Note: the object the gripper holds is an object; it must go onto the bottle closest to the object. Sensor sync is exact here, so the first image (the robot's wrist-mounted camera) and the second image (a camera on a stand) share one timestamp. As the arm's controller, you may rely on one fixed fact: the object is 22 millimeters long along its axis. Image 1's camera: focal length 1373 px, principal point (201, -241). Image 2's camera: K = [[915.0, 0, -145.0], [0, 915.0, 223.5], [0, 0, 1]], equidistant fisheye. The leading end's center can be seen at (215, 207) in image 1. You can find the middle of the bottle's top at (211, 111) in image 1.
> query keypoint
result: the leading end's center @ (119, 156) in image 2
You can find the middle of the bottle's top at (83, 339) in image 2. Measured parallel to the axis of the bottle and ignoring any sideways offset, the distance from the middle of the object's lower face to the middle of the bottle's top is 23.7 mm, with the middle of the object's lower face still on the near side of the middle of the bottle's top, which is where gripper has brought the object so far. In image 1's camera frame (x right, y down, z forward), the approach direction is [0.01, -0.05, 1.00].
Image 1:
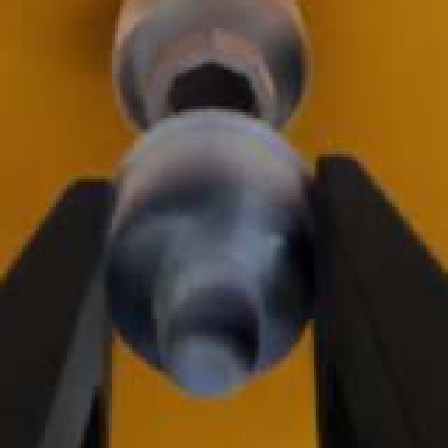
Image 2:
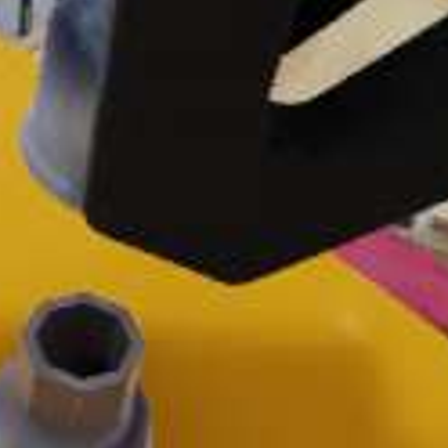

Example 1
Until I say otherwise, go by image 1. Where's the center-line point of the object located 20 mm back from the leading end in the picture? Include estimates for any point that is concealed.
(211, 346)
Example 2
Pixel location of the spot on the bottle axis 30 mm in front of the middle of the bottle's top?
(209, 234)
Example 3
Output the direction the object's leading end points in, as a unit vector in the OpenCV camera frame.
[0.02, -0.13, 0.99]
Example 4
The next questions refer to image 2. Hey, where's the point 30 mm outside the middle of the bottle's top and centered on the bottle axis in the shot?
(125, 97)
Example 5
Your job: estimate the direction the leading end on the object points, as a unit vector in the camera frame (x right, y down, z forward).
[-0.01, 0.70, 0.72]
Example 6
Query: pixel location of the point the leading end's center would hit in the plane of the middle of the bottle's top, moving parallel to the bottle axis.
(86, 336)
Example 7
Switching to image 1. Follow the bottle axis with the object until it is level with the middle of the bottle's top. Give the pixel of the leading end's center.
(215, 115)
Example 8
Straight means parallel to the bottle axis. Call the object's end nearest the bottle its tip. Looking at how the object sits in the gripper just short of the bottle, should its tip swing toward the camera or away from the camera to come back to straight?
Its tip should swing 5° away from the camera.
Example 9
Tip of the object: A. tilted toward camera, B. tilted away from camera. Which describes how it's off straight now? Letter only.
A
